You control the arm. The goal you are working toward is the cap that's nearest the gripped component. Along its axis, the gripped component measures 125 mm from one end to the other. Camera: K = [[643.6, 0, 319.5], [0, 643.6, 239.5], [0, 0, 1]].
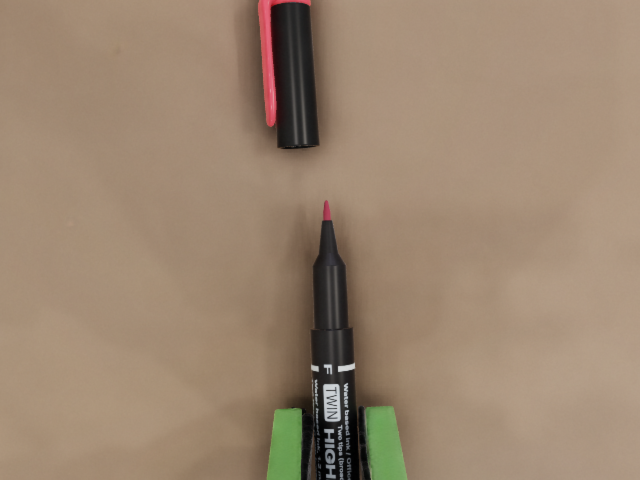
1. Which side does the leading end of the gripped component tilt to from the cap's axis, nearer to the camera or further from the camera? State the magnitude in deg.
further, 6°
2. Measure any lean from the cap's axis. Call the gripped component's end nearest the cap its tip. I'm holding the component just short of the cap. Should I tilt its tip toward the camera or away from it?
Toward the camera.
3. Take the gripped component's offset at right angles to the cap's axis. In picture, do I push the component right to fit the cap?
No
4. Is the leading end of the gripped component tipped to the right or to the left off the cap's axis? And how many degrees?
right, 1°
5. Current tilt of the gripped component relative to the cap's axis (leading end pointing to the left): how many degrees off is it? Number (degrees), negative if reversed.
-1
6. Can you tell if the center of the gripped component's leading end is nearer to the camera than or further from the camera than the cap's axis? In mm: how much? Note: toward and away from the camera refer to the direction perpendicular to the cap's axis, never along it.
Hard to tell from this view: probably between 8.0 mm nearer and 7.0 mm further. I'd look again from closer, or from another side.
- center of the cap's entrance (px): [298, 147]
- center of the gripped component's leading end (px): [326, 200]
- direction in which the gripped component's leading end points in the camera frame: [-0.04, -1.00, 0.03]
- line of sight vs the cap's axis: 86°
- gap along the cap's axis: 13.6 mm
